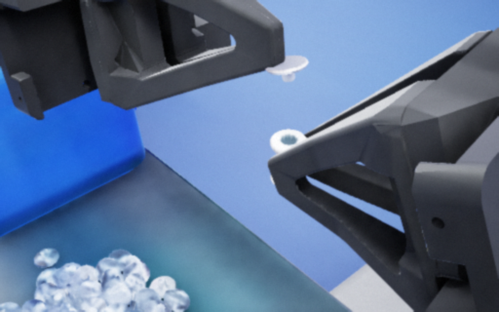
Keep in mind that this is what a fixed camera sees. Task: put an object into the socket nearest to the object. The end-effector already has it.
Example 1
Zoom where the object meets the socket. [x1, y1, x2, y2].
[220, 30, 360, 170]
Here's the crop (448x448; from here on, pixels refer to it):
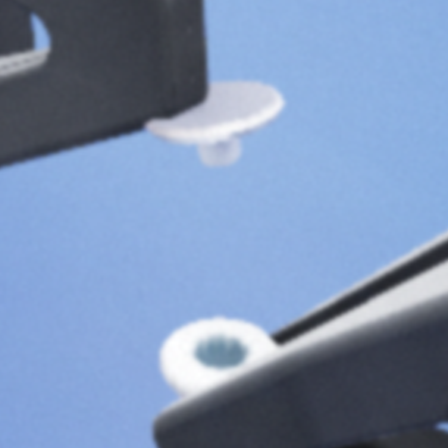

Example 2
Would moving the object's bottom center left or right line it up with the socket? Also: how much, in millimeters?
Left, 0.1 mm

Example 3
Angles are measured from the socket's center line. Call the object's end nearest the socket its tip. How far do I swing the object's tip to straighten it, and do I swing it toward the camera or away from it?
9°, away from the camera

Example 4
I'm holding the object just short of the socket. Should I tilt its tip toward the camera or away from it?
Away from the camera.

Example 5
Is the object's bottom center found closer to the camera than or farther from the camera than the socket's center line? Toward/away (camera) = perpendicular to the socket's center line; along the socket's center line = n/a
Farther

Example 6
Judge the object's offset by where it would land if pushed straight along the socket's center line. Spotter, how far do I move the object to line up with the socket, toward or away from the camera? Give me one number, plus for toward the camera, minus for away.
+2.6 mm

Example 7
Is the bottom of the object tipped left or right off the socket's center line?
Right

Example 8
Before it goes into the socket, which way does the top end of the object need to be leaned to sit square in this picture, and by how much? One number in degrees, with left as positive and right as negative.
-8°
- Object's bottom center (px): [220, 160]
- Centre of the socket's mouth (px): [220, 353]
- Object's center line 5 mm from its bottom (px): [214, 115]
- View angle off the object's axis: 69°
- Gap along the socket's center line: 23.1 mm
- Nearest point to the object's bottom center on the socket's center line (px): [220, 173]
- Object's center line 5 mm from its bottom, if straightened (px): [220, 118]
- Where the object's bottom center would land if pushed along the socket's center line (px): [221, 339]
